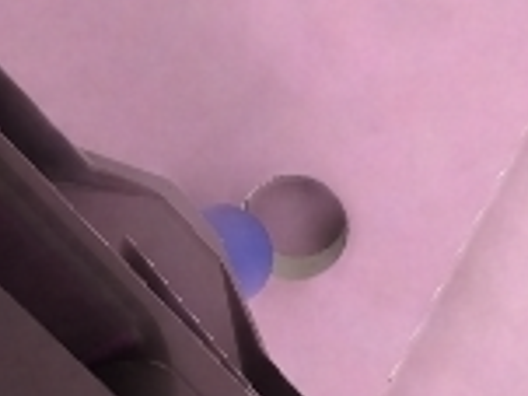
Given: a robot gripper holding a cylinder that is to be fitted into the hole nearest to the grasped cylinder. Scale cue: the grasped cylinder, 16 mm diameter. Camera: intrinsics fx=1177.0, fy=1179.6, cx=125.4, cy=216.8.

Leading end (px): (224,255)
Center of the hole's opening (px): (292,228)
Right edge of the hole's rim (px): (347,230)
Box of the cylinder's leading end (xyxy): [175, 203, 274, 305]
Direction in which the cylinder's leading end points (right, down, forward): [0.36, -0.07, 0.93]

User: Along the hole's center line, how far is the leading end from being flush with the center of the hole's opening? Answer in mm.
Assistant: Unclear when looking along the axis: roughly 0 to 12 mm. A look from the side would settle it.
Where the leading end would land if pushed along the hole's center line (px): (227,247)

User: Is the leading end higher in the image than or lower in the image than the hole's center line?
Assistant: Lower

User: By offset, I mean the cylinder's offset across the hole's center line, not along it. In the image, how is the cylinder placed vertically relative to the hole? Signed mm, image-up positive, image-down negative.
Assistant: -3.5 mm

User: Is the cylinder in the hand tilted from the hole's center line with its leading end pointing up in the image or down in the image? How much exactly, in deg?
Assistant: Unclear from this view: probably between 11.0° up and 22.0° down. A closer look or another angle would help.

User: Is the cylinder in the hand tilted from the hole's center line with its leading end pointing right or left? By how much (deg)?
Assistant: Hard to tell from this view: probably between 4.0° left and 29.0° right. A closer look or another angle would help.
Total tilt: 13.1°
